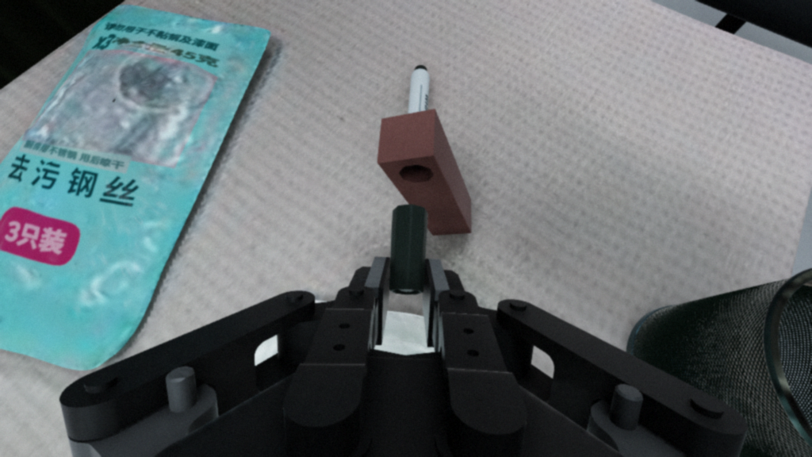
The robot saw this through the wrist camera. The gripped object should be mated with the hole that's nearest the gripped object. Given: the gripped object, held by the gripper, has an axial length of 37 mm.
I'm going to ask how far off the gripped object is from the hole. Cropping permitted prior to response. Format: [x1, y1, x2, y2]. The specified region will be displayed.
[340, 120, 540, 320]
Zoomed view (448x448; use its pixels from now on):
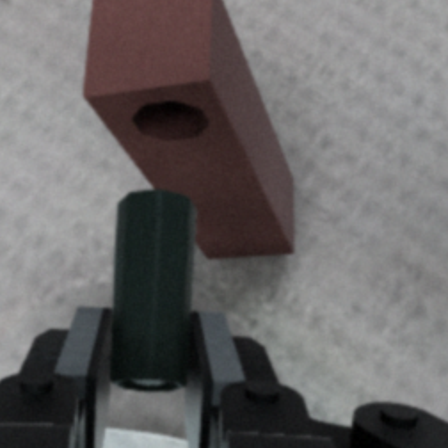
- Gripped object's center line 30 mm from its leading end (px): (150, 350)
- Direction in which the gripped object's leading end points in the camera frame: [0.05, -0.93, 0.37]
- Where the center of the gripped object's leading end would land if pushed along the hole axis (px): (163, 105)
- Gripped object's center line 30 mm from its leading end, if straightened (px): (148, 350)

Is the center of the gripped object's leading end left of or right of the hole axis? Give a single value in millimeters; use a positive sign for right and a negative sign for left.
-1.8

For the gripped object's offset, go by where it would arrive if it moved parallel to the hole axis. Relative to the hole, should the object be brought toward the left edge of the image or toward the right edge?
It should be brought toward the right edge.

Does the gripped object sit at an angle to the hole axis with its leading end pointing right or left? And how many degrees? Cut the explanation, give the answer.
Left, 0.8 deg

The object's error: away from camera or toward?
Toward the camera.
